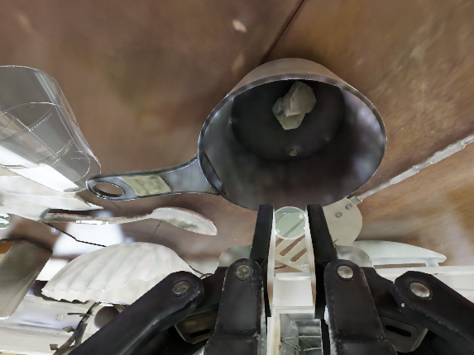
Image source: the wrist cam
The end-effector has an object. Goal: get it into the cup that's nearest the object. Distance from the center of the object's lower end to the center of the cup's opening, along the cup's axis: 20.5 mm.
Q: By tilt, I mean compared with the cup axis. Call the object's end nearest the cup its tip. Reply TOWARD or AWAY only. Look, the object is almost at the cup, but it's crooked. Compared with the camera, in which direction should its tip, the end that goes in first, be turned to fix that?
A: TOWARD
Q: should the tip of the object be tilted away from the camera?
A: no
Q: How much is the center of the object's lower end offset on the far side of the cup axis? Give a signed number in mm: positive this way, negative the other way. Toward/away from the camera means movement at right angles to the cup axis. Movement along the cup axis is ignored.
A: 15.9
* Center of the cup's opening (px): [288, 166]
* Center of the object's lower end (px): [289, 218]
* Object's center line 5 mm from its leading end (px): [289, 225]
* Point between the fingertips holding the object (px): [289, 219]
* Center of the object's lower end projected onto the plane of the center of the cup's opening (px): [288, 187]
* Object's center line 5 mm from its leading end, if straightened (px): [289, 227]
